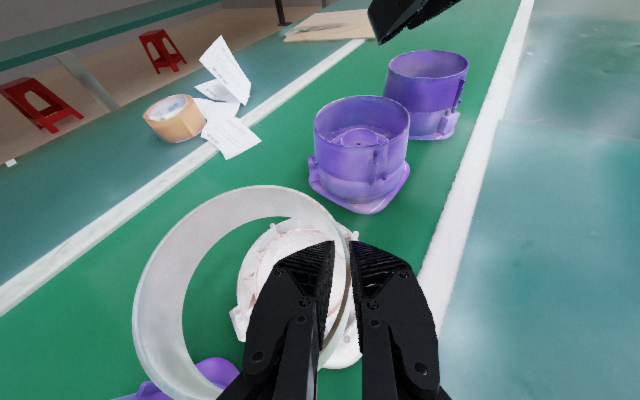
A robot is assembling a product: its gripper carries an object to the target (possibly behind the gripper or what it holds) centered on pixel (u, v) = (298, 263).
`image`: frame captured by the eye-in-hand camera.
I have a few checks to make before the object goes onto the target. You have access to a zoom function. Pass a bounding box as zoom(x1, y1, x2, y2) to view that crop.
zoom(70, 80, 390, 400)
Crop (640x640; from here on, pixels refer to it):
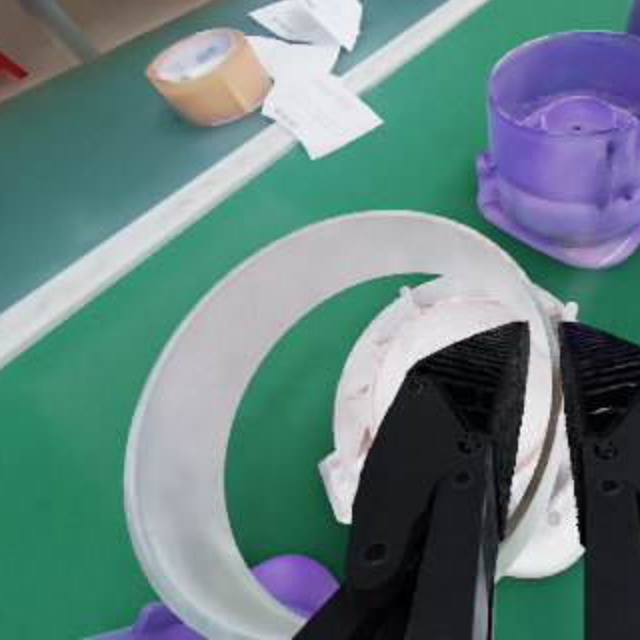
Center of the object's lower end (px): [394, 412]
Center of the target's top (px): [457, 367]
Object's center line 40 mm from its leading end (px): [361, 379]
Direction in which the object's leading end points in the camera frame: [0.04, 0.58, 0.81]
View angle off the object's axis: 20 degrees
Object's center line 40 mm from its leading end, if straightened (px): [352, 372]
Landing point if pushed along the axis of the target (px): [406, 424]

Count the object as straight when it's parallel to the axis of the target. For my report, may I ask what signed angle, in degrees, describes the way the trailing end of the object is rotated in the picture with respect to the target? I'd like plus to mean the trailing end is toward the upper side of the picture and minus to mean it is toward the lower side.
-3°

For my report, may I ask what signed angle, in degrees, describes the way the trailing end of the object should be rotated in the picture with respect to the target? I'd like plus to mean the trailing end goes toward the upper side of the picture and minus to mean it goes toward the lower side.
+3°

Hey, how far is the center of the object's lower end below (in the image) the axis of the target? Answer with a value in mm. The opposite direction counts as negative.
23.0

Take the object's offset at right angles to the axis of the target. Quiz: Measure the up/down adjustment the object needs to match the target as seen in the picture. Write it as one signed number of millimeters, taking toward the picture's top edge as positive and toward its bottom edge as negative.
+23.0 mm

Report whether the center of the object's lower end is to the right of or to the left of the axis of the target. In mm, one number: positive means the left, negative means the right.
19.3

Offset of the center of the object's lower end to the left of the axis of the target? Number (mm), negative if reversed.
19.3
